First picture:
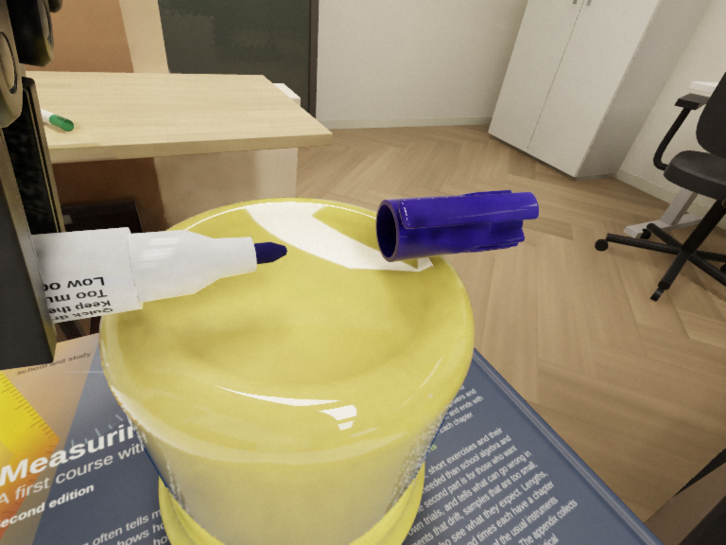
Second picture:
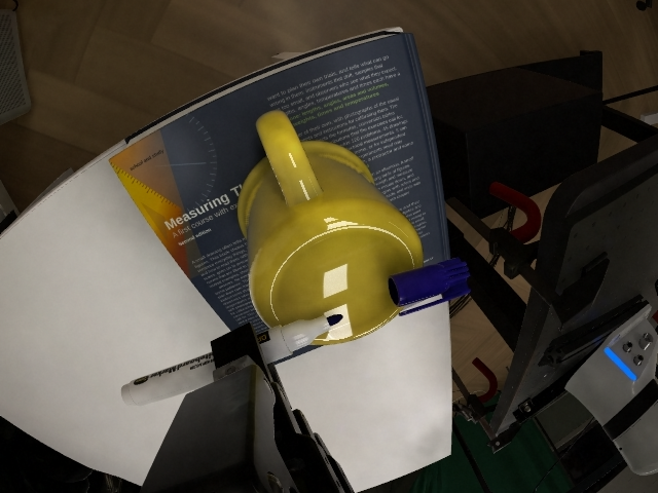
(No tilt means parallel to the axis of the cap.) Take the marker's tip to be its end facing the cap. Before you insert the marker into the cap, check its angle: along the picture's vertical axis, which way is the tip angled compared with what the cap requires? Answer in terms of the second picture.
Up

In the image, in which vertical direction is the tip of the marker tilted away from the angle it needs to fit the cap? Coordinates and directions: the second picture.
Up

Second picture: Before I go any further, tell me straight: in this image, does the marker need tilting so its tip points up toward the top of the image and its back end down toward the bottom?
No

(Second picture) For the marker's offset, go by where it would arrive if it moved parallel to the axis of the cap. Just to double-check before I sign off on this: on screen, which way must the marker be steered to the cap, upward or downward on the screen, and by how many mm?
Upward, 4.9 mm

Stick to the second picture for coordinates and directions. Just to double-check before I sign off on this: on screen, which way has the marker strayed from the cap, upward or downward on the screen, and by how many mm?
Downward, 4.9 mm

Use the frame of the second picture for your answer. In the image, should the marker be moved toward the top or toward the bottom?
Top

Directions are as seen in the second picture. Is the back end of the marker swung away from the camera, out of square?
Yes

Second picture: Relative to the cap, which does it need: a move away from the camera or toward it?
toward
